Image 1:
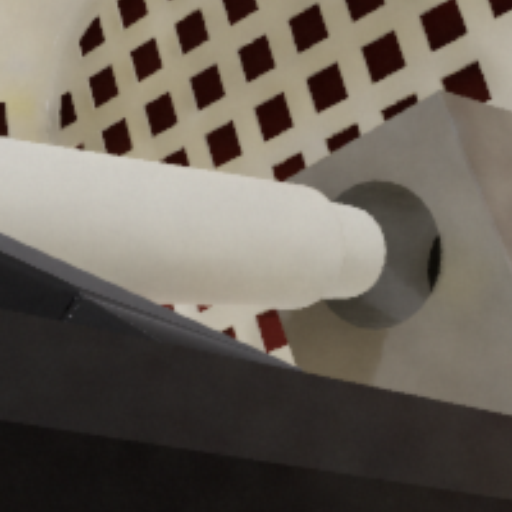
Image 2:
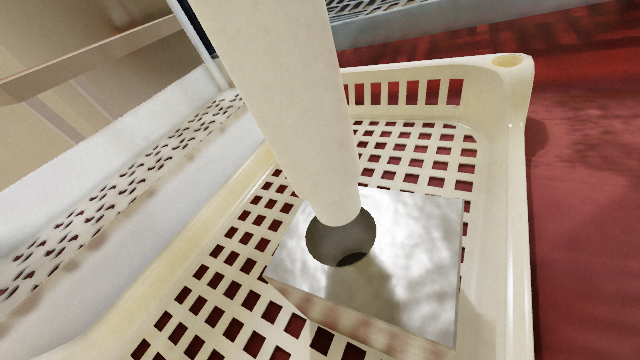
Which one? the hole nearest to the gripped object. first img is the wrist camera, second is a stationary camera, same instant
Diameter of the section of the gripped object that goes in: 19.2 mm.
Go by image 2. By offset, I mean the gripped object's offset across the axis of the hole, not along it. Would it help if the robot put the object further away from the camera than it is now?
No

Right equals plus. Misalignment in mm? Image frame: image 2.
2 mm

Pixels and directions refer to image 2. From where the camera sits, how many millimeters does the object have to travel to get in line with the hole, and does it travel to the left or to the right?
2 mm, to the left

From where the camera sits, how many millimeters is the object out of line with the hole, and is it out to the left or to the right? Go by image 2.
2 mm, to the right
